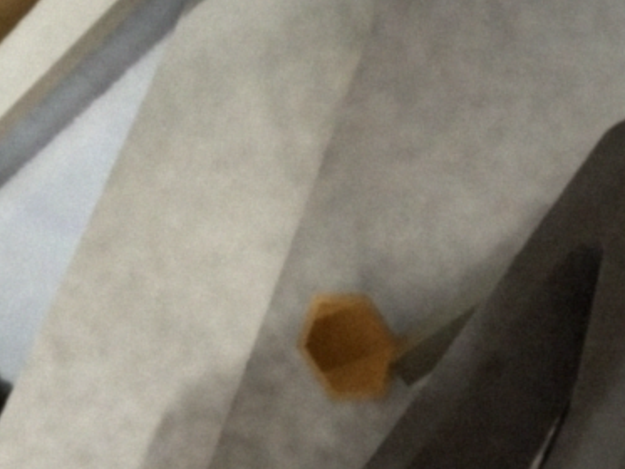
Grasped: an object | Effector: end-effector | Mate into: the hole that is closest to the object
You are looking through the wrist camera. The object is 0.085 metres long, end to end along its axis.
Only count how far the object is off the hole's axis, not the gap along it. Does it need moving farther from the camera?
No.

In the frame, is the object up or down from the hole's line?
It's down from the line in the frame.

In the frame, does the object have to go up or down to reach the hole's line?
It has to go up in the frame.

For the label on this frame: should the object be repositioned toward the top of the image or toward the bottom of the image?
Top

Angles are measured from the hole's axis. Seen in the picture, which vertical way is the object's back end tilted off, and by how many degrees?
Up, 9°

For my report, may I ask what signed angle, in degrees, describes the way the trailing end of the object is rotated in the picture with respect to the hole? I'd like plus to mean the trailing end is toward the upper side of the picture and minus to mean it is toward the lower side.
+9°

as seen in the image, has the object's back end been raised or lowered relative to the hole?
it's been raised.

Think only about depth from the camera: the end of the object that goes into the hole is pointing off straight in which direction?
Toward the camera
